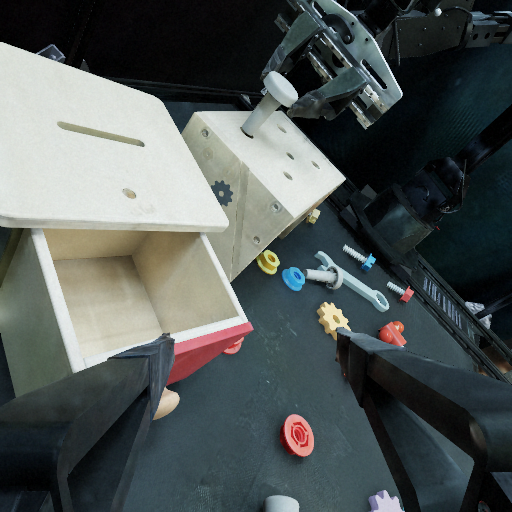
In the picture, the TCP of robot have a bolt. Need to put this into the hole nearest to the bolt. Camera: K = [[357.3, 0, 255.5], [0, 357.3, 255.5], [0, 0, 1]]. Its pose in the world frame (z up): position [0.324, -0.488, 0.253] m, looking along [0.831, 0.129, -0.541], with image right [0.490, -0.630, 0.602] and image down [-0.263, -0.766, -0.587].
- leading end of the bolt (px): (247, 130)
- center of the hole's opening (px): (246, 132)
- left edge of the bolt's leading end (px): (241, 125)
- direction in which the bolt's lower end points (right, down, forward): [-0.61, 0.52, 0.59]
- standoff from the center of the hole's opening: 3 mm
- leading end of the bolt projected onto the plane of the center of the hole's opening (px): (245, 132)
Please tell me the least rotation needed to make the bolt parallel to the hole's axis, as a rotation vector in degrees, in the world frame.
[-4, 3, 0]
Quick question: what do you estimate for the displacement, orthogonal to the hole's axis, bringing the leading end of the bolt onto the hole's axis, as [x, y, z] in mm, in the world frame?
[2.3, 0.0, 0.0]
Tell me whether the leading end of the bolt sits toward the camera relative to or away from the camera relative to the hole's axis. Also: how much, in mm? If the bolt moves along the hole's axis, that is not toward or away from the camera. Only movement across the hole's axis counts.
Can't tell exactly from this view: probably between 7 mm toward and 5 mm away. I'd look again from closer, or from another side.
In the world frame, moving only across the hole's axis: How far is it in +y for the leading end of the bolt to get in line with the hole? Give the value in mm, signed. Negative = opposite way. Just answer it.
0
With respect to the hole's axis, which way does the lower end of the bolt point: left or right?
left
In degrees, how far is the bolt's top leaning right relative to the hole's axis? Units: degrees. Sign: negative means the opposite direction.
2
